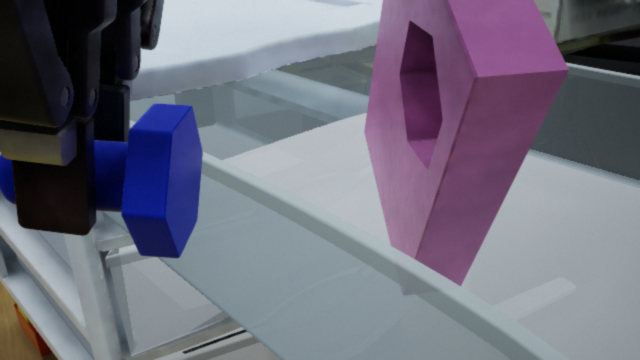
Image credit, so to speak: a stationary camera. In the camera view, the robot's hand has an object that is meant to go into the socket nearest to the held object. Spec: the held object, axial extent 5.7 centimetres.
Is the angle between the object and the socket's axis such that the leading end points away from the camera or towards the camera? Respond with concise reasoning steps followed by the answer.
If it were straight, the object would be seen about 96° from end-on
It's seen about 104° from end-on
Its rear end leans 104 - 96 = 8° away from the camera, so its leading end points towards the camera
Final answer: towards

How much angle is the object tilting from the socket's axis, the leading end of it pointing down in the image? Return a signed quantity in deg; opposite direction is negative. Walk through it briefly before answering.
Leading end at x=186, y=181
50 mm back along its center line: x=33, y=171
If it were straight, that would be at x=25, y=196
The difference has a component of 23.7 px up in the image
At about 3.13 px/mm, that's 23.7 / 3.13 = 7.6 mm
Its rear end leans asin(7.6 / 50) = 9° that way, so its leading end points down in the image
Final answer: +9

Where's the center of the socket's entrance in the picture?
x=418, y=94

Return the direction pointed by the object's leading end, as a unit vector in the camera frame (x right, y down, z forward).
[1.00, 0.06, -0.02]

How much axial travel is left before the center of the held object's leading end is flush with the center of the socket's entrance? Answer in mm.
78.8 mm

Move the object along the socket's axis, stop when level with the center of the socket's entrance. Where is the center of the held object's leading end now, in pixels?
x=423, y=158
